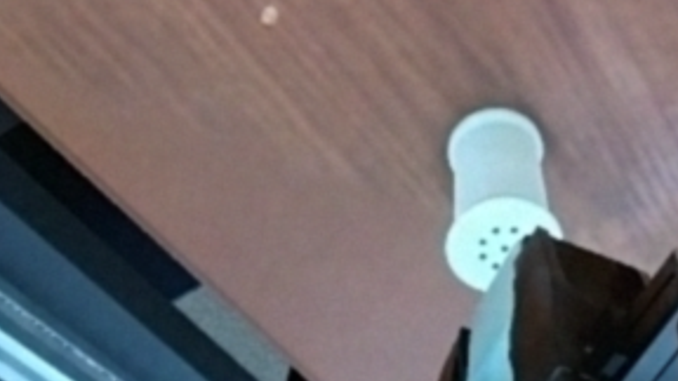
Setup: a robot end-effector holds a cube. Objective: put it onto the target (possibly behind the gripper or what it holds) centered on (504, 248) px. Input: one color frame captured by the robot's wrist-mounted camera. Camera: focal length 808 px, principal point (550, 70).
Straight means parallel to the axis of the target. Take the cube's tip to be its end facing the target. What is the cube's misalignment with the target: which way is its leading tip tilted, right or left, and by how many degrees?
Right, 5 degrees
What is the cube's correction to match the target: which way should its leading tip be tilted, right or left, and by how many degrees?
Left, 5 degrees
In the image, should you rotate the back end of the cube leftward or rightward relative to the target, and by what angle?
Rightward, 5°
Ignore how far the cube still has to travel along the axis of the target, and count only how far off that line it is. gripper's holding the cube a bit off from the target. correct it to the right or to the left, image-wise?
to the left
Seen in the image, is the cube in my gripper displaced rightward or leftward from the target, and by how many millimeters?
Rightward, 8 mm
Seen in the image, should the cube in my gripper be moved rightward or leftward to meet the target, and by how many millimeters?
Leftward, 8 mm
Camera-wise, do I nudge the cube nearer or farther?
farther
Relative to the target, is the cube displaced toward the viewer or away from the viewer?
Toward the viewer
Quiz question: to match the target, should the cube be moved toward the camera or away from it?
Away from it
